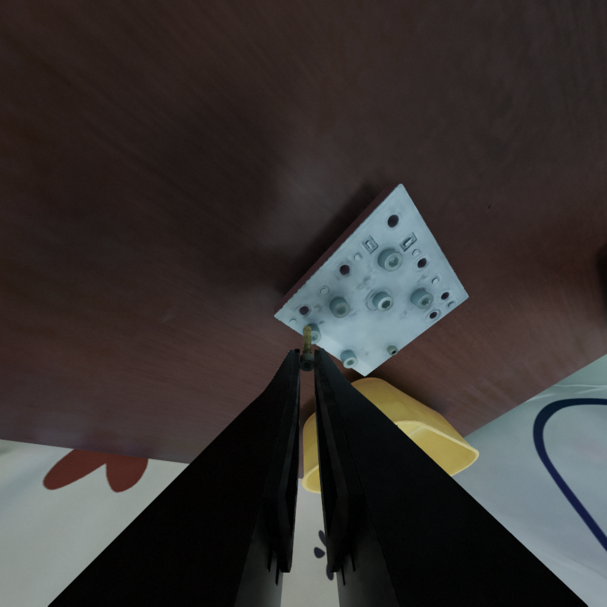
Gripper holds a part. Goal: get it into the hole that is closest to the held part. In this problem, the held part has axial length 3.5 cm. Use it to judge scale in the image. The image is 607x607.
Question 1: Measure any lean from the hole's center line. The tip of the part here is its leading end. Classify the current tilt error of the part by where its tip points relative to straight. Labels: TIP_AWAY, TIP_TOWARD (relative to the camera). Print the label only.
TIP_AWAY

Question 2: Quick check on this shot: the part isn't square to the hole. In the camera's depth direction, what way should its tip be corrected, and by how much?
Toward the camera, 5°

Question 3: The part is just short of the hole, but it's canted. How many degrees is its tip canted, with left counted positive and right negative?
-9°

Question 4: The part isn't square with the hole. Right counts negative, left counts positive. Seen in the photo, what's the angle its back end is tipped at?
9°

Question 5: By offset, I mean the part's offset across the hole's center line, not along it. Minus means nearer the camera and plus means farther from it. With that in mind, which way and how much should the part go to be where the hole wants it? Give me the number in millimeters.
-6.9 mm

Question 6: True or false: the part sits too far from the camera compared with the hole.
True

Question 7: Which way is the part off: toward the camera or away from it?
Away from the camera, 6.9 mm.
